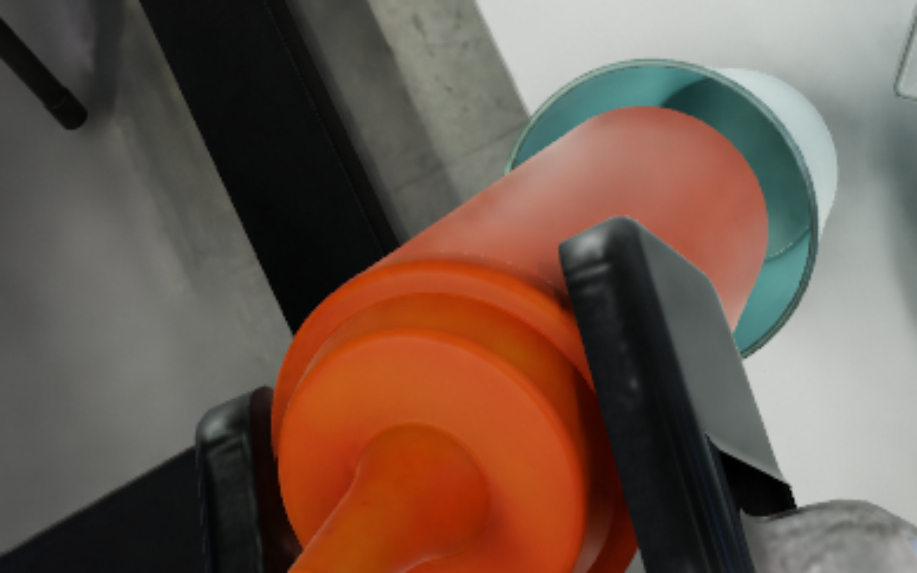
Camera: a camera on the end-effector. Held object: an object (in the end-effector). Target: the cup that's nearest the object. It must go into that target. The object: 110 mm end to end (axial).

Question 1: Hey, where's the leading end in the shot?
[647, 222]

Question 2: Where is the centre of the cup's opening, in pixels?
[651, 221]

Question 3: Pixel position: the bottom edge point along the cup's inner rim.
[649, 373]

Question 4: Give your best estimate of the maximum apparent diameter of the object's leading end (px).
241 px

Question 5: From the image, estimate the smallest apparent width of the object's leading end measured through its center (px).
225 px

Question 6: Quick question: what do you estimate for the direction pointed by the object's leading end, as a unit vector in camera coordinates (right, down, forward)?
[0.33, -0.18, 0.93]

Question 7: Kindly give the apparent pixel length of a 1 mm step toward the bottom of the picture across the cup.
6.8

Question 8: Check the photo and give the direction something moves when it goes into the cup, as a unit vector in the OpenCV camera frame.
[0.36, -0.09, 0.93]

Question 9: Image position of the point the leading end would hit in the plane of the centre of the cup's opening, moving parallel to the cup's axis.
[652, 219]

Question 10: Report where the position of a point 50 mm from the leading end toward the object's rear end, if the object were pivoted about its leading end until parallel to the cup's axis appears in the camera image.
[542, 289]

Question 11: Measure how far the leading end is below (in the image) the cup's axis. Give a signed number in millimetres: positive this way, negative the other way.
-0.3

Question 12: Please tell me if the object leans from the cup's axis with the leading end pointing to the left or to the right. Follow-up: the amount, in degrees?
Left, 2°

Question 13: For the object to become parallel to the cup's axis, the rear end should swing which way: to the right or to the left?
Left

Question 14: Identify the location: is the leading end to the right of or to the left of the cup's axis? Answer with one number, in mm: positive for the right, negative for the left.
+0.2

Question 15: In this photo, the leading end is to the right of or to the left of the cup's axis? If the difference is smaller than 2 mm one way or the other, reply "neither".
neither

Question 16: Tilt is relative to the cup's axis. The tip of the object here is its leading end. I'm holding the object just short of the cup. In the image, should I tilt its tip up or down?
Down

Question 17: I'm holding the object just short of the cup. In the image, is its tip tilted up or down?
Up
